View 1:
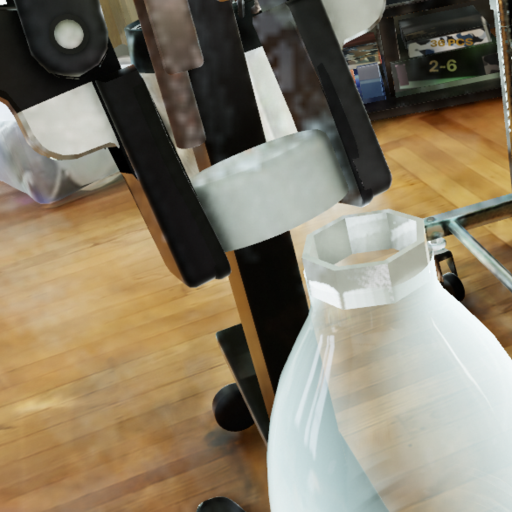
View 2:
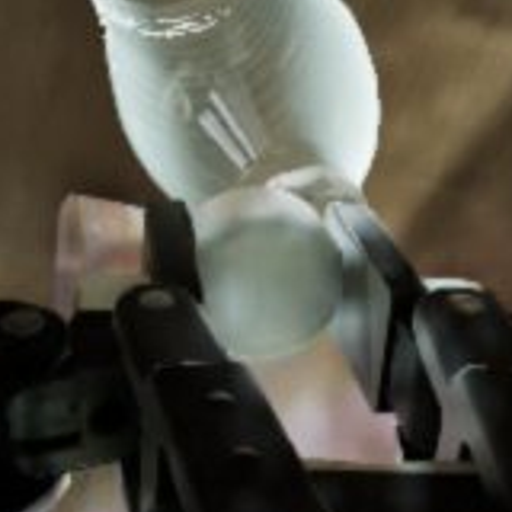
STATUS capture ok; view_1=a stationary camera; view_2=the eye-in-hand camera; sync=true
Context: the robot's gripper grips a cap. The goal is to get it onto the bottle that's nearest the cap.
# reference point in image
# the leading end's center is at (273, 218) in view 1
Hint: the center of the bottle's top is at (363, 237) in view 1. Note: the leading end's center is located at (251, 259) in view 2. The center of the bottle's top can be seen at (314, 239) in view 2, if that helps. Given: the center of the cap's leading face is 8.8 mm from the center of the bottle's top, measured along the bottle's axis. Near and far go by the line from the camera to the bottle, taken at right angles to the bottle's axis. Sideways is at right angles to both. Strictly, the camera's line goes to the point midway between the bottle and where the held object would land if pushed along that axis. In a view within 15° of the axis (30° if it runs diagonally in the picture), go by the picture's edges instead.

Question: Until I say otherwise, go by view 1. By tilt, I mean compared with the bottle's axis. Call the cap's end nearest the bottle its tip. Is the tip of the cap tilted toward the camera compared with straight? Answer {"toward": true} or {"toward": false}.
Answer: {"toward": true}

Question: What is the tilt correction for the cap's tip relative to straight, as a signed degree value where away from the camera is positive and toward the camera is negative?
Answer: +12°

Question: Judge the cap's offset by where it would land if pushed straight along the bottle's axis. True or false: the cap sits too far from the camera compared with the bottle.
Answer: False

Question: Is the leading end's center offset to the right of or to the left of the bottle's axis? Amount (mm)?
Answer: left, 15.4 mm

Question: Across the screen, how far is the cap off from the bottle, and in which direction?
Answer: 15.4 mm to the left

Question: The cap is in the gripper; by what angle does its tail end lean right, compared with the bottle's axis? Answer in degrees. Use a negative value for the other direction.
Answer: -9

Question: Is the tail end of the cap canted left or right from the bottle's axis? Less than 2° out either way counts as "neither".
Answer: left

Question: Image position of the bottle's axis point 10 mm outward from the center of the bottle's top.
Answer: (353, 189)

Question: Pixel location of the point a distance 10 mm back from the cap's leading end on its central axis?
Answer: (252, 168)

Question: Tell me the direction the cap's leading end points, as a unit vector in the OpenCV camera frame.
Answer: [0.37, 0.90, 0.24]

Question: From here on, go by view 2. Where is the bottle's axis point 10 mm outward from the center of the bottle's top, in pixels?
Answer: (329, 272)

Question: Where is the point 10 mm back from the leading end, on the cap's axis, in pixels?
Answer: (261, 284)

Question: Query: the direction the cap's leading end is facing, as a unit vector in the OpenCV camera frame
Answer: [0.00, -0.38, 0.93]

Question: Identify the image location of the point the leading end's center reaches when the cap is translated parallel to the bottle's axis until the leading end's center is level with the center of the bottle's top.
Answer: (240, 230)

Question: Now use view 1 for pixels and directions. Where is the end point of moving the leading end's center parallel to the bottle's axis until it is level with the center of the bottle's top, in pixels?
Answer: (284, 260)
